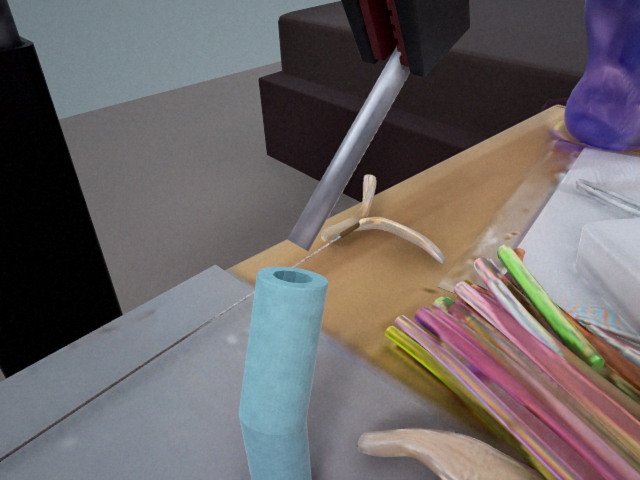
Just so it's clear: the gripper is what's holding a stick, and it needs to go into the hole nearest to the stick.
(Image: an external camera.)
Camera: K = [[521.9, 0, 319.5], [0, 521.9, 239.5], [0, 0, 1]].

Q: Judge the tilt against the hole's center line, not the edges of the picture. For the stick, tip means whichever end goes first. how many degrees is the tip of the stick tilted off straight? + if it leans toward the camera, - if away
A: +11°
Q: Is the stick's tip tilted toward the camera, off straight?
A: Yes.
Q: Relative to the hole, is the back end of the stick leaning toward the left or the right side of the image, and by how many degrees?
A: Toward the right side, 21 degrees
